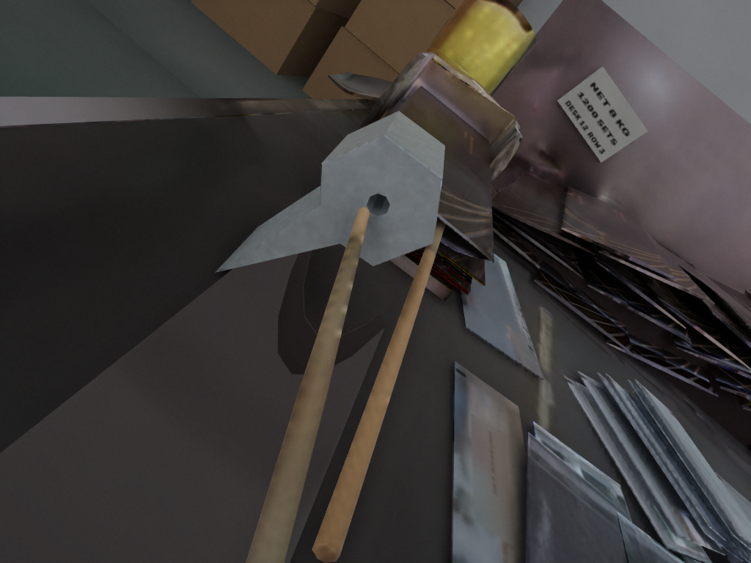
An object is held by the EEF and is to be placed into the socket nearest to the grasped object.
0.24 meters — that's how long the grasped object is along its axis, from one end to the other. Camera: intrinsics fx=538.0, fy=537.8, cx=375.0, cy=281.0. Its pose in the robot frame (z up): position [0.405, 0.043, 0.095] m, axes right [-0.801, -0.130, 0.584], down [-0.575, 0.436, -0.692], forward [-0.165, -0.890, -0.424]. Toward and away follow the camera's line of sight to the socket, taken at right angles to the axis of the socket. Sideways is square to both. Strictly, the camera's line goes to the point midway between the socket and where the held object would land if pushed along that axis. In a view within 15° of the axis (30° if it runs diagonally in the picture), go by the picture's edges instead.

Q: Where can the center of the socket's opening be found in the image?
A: (378, 204)
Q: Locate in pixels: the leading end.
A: (364, 210)
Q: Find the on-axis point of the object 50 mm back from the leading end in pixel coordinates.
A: (325, 349)
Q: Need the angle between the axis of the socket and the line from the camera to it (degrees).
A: 19.3 deg
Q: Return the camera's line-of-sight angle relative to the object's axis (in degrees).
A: 32.8 deg
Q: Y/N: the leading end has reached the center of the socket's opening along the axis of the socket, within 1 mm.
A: no
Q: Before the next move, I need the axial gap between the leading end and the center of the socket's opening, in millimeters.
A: 7 mm
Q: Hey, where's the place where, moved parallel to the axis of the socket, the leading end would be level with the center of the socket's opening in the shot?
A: (367, 202)
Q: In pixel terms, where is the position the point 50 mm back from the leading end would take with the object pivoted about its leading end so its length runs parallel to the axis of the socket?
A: (322, 300)
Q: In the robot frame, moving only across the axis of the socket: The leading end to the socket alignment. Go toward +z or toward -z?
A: +z
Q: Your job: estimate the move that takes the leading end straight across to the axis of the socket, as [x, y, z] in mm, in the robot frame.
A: [-2.6, 0.0, 1.2]
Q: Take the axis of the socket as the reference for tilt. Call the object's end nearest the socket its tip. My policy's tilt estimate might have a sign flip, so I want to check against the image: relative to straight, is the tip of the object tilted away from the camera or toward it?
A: The tip is tilted toward the camera.
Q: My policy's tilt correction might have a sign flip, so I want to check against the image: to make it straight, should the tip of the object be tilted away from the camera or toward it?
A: The tip should be tilted away from the camera.
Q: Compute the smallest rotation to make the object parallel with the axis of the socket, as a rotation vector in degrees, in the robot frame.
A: [11, 0, -7]
